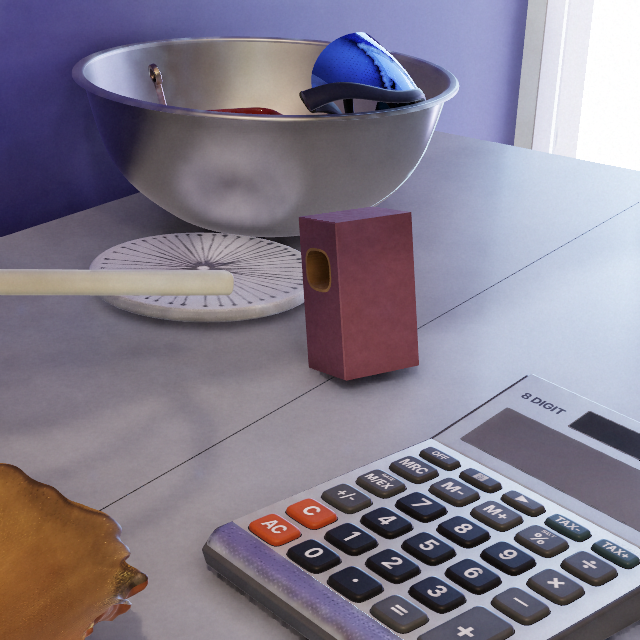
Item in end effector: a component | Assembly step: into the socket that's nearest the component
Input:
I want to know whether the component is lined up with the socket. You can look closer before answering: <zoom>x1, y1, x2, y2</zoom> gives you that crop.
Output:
<zoom>100, 140, 390, 430</zoom>
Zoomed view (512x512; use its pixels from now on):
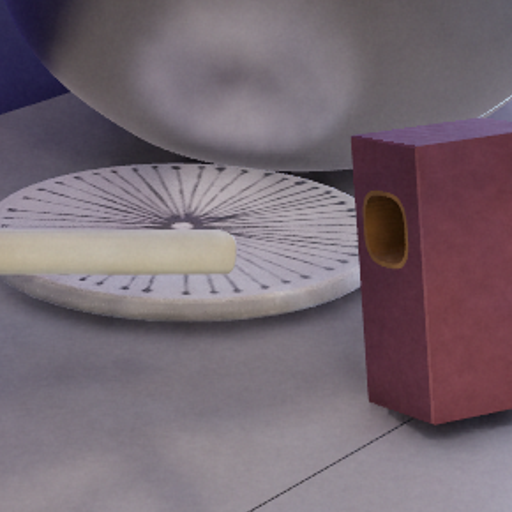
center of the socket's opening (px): [385, 229]
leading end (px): [226, 251]
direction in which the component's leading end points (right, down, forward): [0.86, -0.04, 0.52]
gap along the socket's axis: 41.8 mm
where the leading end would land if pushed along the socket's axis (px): [399, 224]
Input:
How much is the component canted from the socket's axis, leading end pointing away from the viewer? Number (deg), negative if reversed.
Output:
+2
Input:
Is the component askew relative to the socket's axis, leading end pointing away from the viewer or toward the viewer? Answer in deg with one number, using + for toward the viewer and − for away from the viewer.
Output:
-2
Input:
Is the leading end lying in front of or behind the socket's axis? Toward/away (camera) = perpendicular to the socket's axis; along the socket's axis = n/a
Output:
in front
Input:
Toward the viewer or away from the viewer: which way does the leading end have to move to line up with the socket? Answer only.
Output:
away
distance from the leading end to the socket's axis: 6.5 mm
